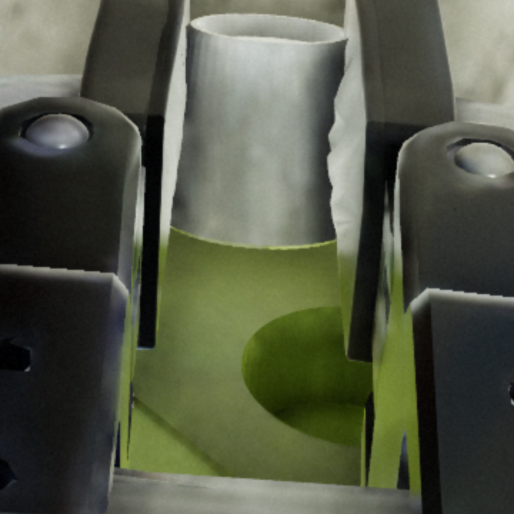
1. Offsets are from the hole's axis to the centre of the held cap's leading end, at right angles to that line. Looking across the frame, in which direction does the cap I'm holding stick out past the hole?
To the left.

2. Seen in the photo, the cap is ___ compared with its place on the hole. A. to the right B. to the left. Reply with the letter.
B

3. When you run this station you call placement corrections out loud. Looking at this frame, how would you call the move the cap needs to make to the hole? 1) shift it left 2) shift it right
2

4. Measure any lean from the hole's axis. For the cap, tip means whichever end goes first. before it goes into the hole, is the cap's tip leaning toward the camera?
yes

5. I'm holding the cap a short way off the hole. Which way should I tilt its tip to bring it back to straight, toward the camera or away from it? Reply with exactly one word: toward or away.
away

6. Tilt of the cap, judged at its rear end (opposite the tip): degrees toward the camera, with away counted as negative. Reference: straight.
-14.7°

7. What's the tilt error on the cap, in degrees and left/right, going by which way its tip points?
2.8° right

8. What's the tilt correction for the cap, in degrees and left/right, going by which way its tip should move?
2.8° left

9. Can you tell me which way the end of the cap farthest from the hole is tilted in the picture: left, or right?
Left

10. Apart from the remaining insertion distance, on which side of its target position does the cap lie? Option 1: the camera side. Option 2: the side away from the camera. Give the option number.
2
